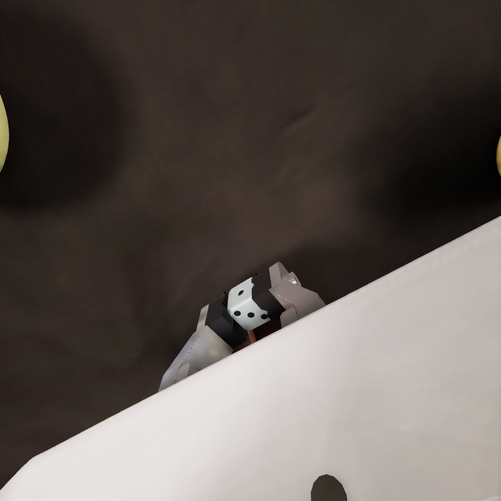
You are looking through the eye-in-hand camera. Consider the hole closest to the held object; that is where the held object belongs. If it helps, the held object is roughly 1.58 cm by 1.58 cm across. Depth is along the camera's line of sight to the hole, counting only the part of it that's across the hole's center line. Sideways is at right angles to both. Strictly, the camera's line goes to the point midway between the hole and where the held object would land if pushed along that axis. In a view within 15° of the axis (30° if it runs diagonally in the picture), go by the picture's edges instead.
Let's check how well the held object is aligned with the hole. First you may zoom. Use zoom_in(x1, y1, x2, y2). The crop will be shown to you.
zoom_in(220, 270, 320, 370)
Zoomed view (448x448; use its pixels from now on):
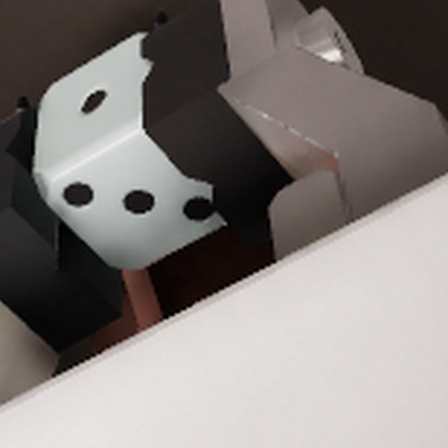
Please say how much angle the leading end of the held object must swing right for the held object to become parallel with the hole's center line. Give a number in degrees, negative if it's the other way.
0
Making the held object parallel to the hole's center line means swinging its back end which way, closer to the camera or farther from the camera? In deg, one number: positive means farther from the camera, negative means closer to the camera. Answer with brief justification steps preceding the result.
Leading end at (181, 196)
10 mm back along its center line: (126, 136)
If it were straight, that would be at (139, 150)
The difference has a component of 21.4 px farther from the camera
At about 7.46 px/mm, that's 21.4 / 7.46 = 2.9 mm
Its back end leans asin(2.9 / 10) = 17° that way, so its leading end points closer to the camera
Answer: -17
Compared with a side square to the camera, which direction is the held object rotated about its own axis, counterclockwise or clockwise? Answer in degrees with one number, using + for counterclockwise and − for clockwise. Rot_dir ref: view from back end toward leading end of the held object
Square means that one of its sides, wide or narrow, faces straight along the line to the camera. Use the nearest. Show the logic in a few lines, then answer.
Across its leading end, its midline runs from (121, 229) to (244, 162)
Square to the camera, that would run from (127, 250) to (235, 144)
So it's rolled about 26° clockwise
Answer: -26
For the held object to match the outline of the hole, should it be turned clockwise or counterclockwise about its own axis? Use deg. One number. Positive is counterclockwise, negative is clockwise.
9
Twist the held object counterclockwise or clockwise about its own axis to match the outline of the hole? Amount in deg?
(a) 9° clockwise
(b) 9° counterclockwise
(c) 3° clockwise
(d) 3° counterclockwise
b
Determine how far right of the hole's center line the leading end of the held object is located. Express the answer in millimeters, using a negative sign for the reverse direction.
2.6
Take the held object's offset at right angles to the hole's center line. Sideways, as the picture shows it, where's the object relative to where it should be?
Too far right
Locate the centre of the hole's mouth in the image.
(187, 238)
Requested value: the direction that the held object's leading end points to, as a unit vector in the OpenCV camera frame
[0.58, 0.71, 0.39]
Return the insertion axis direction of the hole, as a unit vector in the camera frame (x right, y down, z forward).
[0.45, 0.62, 0.64]
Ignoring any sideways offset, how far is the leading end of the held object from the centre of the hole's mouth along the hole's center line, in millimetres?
5.8 mm
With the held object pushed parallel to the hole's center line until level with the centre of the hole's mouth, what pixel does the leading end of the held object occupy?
(204, 221)
